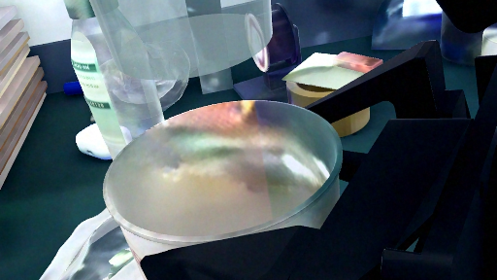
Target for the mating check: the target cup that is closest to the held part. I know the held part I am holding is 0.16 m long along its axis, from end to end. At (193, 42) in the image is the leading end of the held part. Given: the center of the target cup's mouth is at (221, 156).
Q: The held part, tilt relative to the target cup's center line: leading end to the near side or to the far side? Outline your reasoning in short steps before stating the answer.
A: Leading end at (193, 42)
10 mm back along its center line: (186, 13)
If it were straight, that would be at (186, 13)
The difference has a component of 0.3 px to the near side
At about 0.91 px/mm, that's 0.3 / 0.91 = 0.3 mm
Its top leans asin(0.3 / 10) = 2° that way, so its leading end points to the far side
=> far side
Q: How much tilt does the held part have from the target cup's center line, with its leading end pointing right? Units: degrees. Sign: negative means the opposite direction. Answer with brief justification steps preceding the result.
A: Leading end at (193, 42)
10 mm back along its center line: (186, 13)
If it were straight, that would be at (186, 13)
The difference has a component of 0.4 px right
At about 3.17 px/mm, that's 0.4 / 3.17 = 0.1 mm
Its top leans asin(0.1 / 10) = 1° that way, so its leading end points left
=> -1
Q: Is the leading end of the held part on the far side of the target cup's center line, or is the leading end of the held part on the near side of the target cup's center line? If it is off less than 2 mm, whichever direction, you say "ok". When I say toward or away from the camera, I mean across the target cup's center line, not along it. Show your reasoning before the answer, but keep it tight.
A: Leading end at (193, 42), target cup at (221, 156)
Gap along the axis ≈ 43.4 mm
Pushed straight in, it lands at (219, 152)
Its miss has a component of 5.0 px to the far side
Scale that way ≈ 1.45 px/mm
Offset = 5.0 / 1.45 = 3.4 mm
=> far side
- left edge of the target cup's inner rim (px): (108, 183)
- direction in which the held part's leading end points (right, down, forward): [0.15, 0.82, 0.55]
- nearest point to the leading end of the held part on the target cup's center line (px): (196, 46)
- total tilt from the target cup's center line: 2 degrees
